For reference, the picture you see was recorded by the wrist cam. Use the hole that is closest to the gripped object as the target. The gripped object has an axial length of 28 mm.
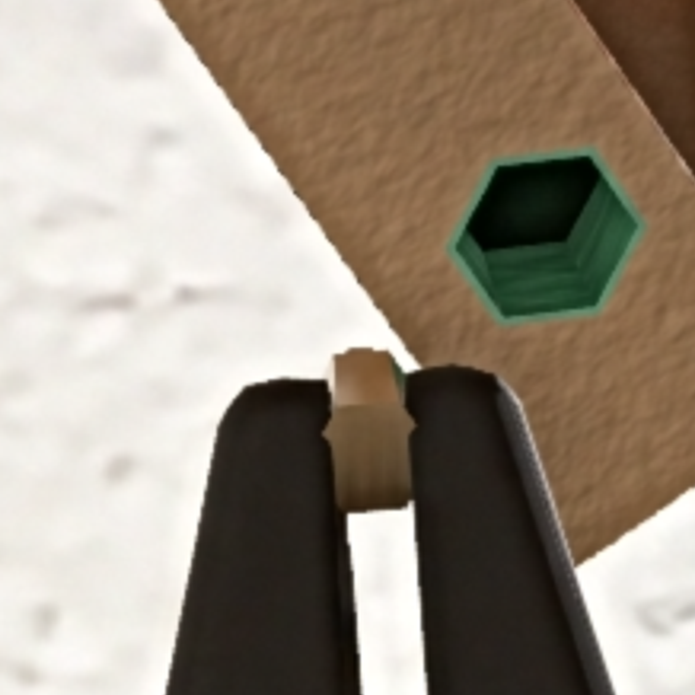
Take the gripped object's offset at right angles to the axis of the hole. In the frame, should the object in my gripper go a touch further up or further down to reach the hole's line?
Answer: up

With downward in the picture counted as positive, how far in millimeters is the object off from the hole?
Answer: +2.7 mm

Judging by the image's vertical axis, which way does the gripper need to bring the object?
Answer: Up

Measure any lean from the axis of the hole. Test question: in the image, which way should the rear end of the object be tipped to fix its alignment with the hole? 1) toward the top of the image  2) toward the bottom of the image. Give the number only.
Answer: 2

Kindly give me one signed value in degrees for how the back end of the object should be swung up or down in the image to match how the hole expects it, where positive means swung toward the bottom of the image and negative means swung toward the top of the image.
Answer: +7.5°

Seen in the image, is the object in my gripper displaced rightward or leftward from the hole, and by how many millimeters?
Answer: Leftward, 8.5 mm

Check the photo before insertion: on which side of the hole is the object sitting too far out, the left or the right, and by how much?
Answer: The left, 8.5 mm
